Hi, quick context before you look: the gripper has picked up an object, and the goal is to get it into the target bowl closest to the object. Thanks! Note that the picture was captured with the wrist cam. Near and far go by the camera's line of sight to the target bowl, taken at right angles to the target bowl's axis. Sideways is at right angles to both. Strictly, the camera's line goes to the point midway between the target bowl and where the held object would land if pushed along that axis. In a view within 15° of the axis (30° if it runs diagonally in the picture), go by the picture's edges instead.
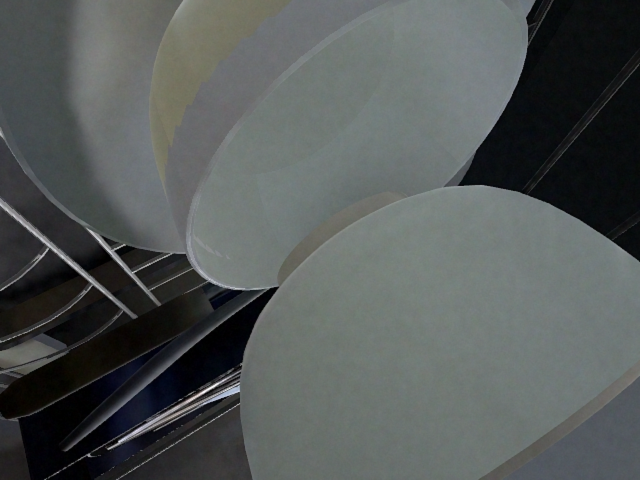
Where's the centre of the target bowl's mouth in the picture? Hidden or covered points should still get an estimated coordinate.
(365, 174)

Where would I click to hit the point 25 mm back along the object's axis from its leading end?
(390, 309)

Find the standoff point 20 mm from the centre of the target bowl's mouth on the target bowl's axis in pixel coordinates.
(405, 224)

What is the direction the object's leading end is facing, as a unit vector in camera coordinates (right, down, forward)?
[-0.52, -0.77, 0.37]

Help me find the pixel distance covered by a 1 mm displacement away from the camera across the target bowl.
1.4

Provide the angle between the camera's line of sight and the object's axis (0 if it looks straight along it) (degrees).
71 degrees

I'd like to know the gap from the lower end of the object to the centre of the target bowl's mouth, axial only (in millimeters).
10 mm

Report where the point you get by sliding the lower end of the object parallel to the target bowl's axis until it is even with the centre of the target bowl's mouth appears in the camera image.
(327, 219)

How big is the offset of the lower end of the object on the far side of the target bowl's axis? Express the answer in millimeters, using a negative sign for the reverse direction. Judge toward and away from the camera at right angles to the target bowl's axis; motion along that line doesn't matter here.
10

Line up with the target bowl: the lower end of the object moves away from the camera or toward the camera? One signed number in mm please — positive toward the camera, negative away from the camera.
10

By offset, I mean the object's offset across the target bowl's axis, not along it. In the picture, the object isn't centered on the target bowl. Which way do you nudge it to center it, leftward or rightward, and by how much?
Rightward, 18 mm

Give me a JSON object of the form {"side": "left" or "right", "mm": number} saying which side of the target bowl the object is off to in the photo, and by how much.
{"side": "left", "mm": 18}

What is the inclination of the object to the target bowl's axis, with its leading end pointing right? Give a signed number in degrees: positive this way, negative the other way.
0

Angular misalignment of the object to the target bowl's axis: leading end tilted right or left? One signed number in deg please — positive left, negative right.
0
